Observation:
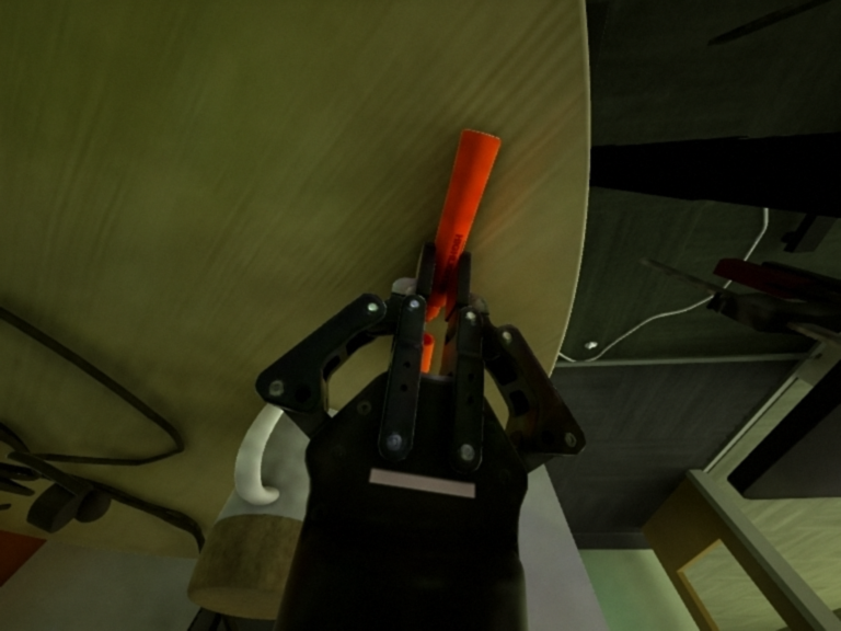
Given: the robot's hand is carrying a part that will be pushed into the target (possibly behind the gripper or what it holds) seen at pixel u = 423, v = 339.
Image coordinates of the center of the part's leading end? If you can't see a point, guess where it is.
(425, 323)

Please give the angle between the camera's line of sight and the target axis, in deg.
54 degrees

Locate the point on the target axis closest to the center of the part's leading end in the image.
(425, 321)

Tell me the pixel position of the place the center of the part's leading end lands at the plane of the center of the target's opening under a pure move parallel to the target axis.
(423, 340)

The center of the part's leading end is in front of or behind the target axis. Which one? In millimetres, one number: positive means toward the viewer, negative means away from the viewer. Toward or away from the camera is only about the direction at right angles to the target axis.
2

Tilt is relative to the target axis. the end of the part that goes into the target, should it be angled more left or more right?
right

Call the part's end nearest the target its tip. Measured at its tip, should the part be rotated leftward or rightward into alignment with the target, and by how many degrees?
Rightward, 7°
